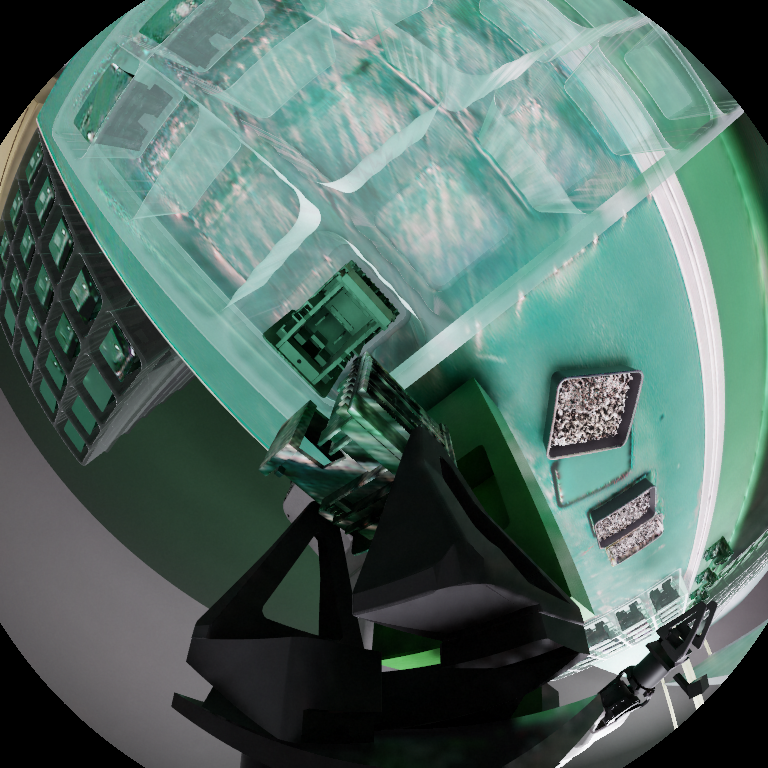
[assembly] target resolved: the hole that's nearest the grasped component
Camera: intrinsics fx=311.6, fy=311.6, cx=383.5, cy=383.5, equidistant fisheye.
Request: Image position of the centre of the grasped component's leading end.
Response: (403, 491)
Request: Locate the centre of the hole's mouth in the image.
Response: (442, 510)
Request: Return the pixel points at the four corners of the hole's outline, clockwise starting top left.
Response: (396, 498), (482, 442), (511, 524), (393, 581)
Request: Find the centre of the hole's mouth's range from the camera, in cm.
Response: 16.1 cm
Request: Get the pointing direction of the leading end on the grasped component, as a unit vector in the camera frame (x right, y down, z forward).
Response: [0.67, 0.68, 0.31]
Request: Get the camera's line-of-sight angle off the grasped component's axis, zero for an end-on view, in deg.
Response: 56.1°
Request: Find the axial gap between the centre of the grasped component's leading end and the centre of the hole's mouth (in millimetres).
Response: 25.0 mm
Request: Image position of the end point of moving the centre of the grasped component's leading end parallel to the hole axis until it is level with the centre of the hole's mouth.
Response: (435, 517)
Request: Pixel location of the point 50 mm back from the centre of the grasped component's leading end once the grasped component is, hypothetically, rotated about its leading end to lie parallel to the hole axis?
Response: (322, 421)
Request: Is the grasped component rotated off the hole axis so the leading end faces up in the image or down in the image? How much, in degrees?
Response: up, 0.5°
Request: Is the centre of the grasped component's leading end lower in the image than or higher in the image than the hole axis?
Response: lower
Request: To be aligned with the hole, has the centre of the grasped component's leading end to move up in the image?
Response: yes
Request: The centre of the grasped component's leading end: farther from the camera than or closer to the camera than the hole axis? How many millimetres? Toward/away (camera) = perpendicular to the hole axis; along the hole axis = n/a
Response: farther, 0.4 mm
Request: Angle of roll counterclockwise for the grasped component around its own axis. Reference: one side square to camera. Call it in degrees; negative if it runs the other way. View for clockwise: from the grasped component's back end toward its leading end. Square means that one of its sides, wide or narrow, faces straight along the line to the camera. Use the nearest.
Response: -33.4
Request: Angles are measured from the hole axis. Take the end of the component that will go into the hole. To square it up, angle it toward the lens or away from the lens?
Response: Toward the lens
